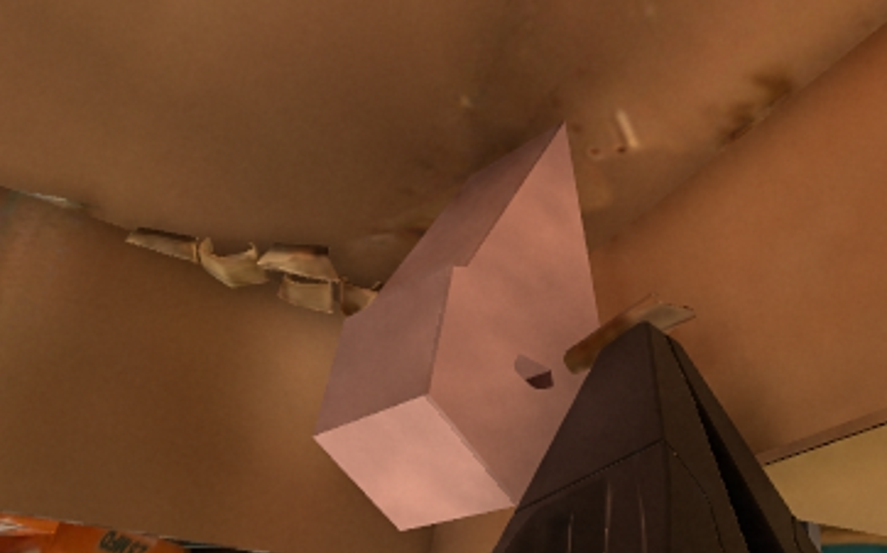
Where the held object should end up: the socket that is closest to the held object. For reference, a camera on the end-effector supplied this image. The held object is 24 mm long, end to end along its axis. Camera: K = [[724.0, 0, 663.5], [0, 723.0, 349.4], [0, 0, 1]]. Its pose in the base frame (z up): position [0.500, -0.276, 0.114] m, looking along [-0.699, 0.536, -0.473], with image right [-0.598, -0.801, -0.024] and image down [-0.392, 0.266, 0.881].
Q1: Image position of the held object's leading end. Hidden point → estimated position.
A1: [567, 364]

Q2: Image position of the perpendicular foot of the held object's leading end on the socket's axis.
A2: [540, 372]

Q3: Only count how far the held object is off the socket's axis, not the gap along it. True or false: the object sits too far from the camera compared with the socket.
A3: True

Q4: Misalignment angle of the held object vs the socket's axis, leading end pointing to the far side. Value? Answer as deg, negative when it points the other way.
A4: -19.2

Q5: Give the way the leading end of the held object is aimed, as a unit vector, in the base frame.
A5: [0.19, 0.94, 0.29]

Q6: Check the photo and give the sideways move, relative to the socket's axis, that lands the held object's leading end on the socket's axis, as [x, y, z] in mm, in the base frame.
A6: [5.9, 0.0, 3.9]

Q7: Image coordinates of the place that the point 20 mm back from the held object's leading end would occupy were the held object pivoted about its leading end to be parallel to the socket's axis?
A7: [660, 331]

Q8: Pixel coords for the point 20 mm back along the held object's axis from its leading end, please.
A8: [669, 313]

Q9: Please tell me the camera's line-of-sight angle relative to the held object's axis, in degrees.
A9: 69.4 degrees

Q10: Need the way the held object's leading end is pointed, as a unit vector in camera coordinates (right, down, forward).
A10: [-0.87, 0.43, 0.23]

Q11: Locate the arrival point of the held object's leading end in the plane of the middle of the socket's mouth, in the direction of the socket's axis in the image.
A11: [561, 366]

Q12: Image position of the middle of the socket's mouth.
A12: [533, 374]

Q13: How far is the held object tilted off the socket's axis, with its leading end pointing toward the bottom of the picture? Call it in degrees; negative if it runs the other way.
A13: +7.0

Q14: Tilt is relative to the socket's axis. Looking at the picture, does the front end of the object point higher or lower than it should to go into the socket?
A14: lower

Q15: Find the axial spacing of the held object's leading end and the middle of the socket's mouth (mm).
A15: 1.5 mm
